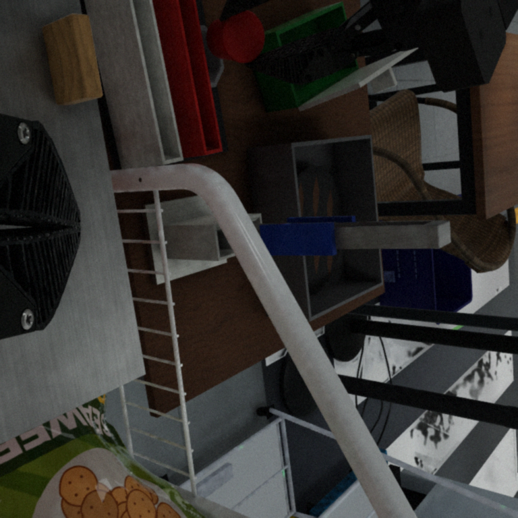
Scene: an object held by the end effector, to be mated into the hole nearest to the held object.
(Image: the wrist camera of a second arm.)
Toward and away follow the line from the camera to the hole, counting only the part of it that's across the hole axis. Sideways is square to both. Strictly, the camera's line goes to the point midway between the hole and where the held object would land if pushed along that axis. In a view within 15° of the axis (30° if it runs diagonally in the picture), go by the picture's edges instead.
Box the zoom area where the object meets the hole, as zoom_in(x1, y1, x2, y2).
zoom_in(130, 0, 300, 170)
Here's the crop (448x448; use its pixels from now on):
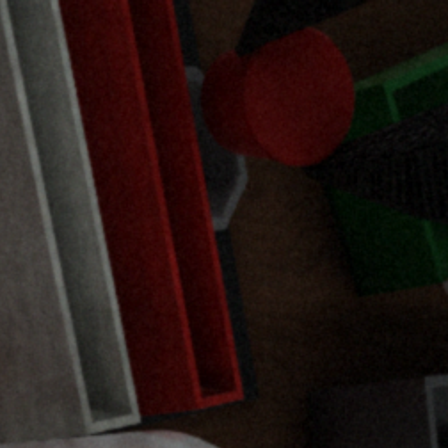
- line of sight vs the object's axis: 32 degrees
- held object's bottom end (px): [243, 102]
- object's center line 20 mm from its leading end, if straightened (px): [290, 88]
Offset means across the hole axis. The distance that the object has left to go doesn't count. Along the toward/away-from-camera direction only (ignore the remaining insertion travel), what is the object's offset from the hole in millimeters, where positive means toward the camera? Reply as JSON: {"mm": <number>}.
{"mm": 9}
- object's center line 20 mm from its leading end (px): [277, 98]
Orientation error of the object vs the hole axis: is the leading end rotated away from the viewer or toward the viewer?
away
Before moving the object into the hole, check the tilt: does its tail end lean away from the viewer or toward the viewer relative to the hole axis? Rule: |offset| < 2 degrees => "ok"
toward
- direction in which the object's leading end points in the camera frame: [-0.57, -0.24, 0.79]
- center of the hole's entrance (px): [189, 150]
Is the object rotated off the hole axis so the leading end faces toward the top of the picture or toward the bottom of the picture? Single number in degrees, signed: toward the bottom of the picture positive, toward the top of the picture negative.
-5
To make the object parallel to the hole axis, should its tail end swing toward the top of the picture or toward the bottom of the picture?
up
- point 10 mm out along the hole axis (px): [210, 144]
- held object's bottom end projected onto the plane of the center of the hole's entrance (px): [163, 126]
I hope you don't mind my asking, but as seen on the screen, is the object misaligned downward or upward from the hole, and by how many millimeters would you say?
Upward, 10 mm
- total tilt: 18 degrees
